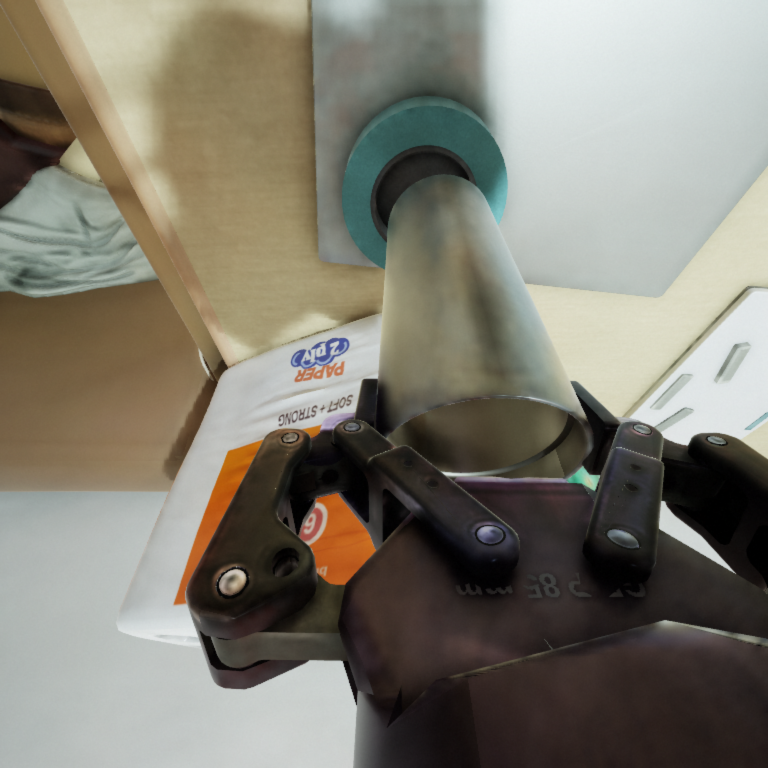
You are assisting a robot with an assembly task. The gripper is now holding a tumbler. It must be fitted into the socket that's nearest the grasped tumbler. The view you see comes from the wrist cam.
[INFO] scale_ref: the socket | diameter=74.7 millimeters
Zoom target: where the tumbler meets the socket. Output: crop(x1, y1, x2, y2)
crop(190, 40, 650, 500)
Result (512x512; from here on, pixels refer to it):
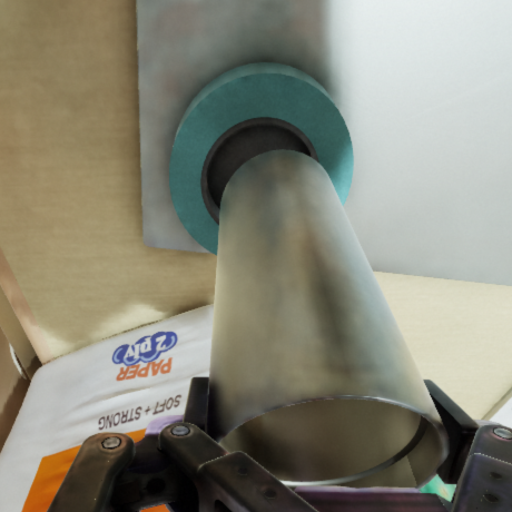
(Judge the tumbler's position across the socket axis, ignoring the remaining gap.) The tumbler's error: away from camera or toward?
Away from the camera.
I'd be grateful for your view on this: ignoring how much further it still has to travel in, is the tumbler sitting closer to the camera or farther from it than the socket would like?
farther
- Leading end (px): (276, 209)
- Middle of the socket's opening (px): (259, 184)
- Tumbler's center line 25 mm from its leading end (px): (279, 228)
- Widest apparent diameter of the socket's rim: 115 px
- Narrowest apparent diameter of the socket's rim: 106 px
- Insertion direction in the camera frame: [0.02, -0.75, 0.66]
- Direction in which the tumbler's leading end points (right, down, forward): [0.02, -0.75, 0.66]
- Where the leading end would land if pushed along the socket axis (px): (273, 189)
